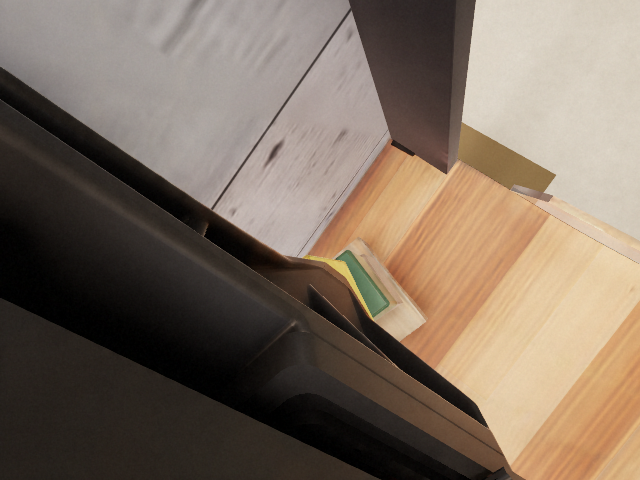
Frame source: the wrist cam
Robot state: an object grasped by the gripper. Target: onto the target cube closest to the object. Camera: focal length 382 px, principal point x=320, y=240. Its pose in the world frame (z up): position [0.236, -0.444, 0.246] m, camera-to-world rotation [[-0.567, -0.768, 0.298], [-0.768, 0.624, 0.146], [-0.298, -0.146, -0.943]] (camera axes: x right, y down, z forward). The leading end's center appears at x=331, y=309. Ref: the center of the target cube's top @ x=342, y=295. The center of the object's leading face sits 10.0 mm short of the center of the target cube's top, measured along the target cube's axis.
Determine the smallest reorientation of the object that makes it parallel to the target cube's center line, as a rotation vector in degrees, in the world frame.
[9, -6, 0]
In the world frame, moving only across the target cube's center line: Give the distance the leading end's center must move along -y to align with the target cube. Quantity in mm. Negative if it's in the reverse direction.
5
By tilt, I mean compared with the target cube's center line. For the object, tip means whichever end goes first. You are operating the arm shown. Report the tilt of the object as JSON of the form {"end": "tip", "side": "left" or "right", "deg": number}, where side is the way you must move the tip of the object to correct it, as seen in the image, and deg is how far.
{"end": "tip", "side": "left", "deg": 11}
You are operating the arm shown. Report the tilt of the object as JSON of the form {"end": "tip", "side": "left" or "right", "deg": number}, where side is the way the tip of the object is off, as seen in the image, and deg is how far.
{"end": "tip", "side": "right", "deg": 11}
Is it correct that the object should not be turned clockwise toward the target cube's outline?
Yes
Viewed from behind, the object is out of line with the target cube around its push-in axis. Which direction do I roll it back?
Counterclockwise
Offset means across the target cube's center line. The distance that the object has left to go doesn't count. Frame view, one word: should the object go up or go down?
up
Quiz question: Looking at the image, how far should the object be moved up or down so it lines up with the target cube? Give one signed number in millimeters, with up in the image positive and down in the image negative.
+5 mm
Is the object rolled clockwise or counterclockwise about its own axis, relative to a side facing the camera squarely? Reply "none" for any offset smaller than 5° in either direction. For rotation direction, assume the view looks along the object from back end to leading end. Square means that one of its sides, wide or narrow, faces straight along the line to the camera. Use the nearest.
Counterclockwise
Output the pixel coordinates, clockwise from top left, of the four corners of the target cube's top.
x=297, y=288, x=347, y=247, x=391, y=304, x=336, y=345
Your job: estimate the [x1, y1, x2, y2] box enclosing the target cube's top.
[297, 247, 391, 345]
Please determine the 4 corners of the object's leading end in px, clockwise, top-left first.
x=290, y=293, x=344, y=260, x=378, y=328, x=318, y=359
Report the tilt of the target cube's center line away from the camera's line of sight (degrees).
14°
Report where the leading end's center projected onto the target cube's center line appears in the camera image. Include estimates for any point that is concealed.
x=336, y=295
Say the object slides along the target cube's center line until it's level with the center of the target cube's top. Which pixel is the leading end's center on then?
x=338, y=309
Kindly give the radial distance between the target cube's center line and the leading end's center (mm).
6 mm
